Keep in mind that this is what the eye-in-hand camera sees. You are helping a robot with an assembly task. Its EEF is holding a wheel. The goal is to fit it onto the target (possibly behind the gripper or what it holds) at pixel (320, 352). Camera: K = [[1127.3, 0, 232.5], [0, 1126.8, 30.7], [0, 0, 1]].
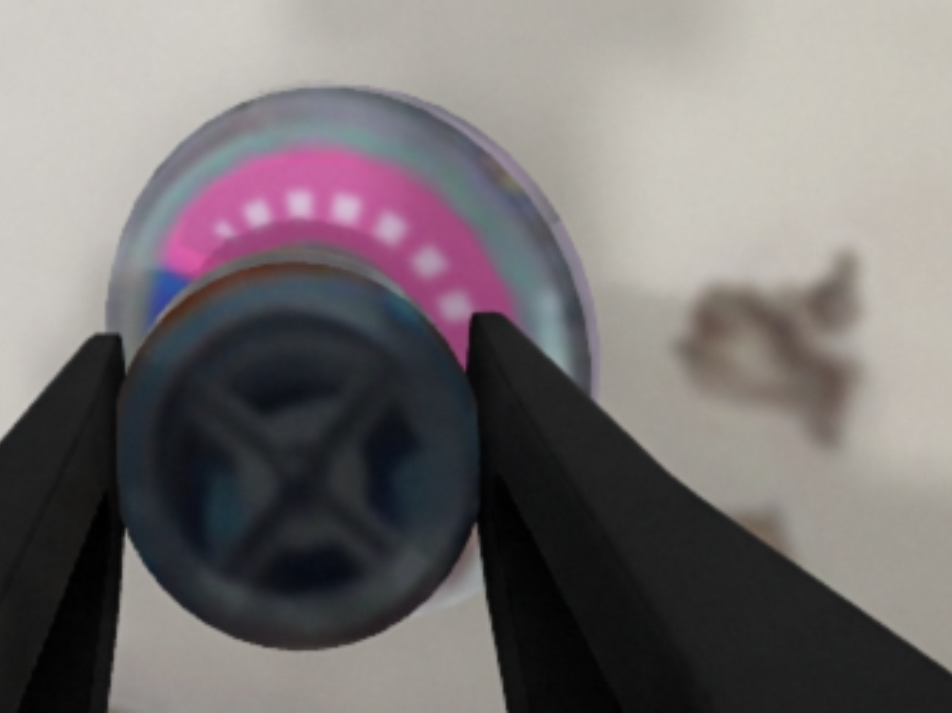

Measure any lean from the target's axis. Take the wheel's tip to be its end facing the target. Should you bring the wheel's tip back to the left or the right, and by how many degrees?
The right, 23.6°
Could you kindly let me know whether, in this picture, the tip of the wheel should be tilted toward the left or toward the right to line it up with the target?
The tip should be tilted toward the right.
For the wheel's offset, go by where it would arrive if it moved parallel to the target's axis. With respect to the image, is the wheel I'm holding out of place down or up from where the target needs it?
down
